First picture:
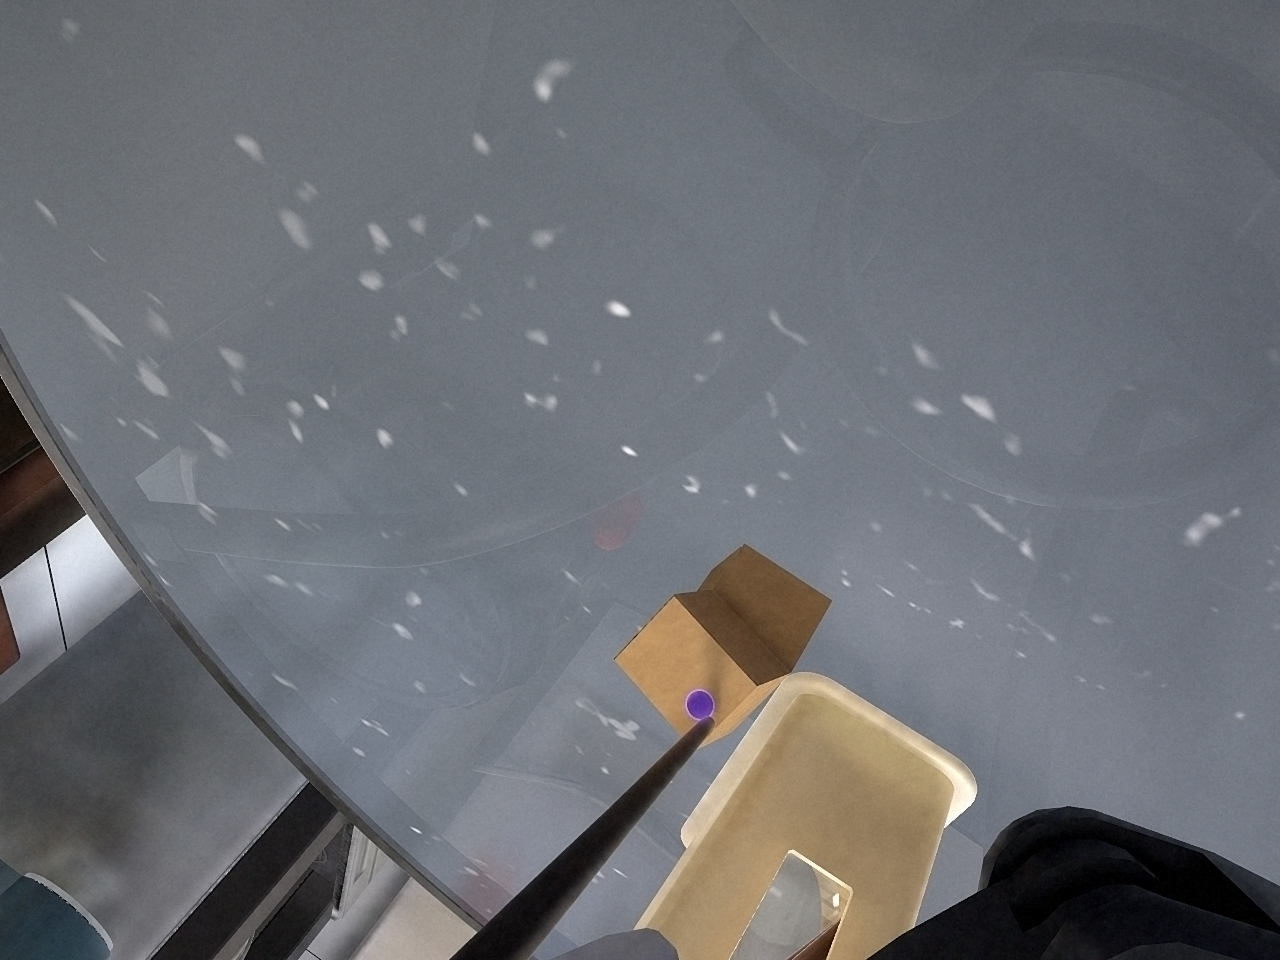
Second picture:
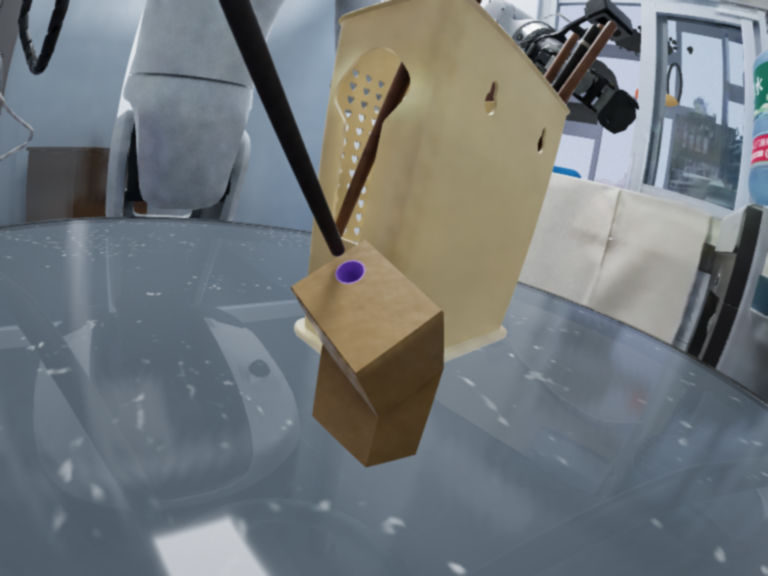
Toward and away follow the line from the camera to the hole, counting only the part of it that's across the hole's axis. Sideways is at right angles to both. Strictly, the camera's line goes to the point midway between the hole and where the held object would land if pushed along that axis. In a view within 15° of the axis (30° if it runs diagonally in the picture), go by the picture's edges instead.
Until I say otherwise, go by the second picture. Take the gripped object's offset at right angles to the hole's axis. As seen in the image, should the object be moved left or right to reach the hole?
Right

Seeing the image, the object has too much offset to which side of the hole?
The left

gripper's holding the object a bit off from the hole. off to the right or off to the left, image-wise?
to the left

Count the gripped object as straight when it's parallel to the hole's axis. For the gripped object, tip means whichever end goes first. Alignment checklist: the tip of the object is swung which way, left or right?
right

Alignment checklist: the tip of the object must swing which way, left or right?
left

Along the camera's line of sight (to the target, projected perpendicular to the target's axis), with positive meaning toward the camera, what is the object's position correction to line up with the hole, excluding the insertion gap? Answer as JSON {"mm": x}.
{"mm": 4.7}

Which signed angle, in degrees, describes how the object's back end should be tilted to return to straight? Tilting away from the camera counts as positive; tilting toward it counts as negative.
-7°

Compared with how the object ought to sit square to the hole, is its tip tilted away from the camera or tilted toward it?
Toward it

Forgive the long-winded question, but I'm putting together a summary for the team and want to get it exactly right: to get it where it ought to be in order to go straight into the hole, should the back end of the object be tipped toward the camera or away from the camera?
Toward
